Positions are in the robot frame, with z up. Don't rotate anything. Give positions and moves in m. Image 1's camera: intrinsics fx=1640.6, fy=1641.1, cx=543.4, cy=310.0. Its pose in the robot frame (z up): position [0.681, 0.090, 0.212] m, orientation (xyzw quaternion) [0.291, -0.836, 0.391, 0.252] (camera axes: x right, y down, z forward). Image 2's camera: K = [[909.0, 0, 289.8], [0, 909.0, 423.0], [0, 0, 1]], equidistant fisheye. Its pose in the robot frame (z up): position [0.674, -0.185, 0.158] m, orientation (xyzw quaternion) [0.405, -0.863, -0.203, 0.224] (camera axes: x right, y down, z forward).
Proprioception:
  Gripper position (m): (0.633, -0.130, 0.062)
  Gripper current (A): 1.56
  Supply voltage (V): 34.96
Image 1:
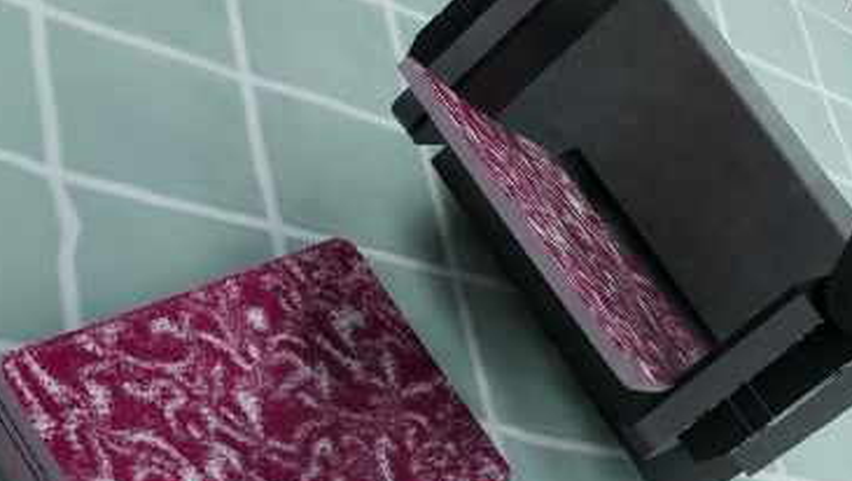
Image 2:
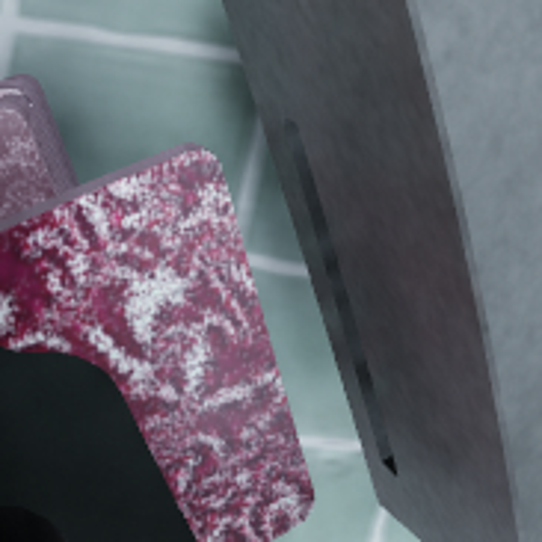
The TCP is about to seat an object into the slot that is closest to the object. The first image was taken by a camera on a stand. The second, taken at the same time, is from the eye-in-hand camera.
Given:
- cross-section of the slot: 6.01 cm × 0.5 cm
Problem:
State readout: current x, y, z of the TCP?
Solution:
(0.633, -0.130, 0.062)
